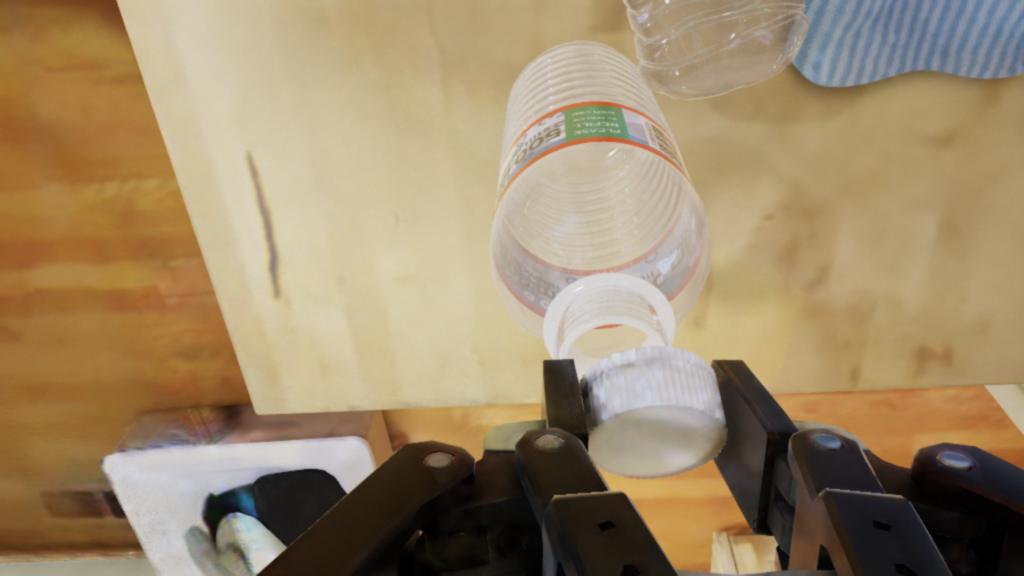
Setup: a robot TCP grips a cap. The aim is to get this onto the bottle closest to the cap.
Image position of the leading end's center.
(645, 387)
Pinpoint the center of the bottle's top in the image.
(613, 364)
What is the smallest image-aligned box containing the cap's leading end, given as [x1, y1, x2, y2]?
[576, 344, 715, 425]
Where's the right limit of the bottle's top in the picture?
(669, 357)
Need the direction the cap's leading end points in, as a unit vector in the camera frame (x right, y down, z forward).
[-0.01, -0.73, 0.69]
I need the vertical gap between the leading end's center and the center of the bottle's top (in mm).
7
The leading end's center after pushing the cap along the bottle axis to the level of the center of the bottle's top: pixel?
(642, 368)
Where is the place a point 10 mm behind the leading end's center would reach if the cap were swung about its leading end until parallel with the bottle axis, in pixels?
(651, 417)
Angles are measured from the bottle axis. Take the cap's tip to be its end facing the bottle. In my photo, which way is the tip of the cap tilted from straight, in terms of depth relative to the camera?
Toward the camera
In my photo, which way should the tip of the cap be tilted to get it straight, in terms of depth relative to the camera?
Away from the camera
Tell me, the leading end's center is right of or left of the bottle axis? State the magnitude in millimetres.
6 mm right
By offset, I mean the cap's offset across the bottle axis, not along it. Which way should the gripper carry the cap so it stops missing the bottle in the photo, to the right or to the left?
It should carry it to the left.
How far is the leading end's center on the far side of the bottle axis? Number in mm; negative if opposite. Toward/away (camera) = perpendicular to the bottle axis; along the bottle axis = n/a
2
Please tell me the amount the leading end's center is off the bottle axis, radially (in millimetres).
7
